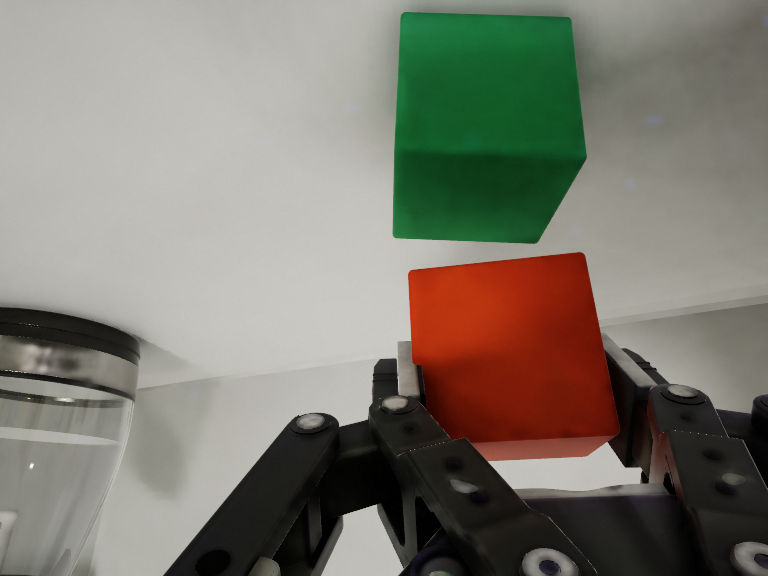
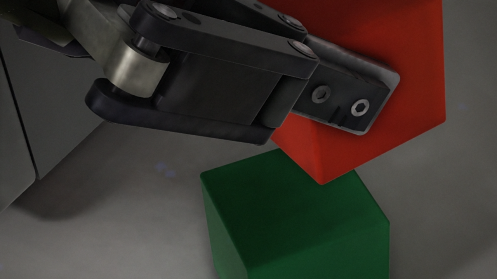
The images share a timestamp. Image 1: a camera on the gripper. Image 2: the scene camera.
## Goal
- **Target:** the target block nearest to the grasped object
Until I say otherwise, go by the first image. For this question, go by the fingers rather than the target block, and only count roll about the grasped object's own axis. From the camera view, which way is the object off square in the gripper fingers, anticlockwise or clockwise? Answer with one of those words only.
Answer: anticlockwise
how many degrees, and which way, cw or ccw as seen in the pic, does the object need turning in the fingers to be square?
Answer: 7.9° cw
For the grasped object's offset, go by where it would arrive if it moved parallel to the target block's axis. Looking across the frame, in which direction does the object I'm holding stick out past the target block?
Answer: To the right.
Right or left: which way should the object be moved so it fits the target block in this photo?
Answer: left
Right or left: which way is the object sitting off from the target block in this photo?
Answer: right
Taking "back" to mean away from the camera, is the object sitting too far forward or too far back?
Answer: too far back
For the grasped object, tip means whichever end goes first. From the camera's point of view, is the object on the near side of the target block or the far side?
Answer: The far side.
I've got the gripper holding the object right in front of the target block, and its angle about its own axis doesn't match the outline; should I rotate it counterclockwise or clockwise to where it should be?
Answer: Rotate it 10.5° clockwise.
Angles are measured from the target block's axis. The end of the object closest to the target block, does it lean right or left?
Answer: It leans left.
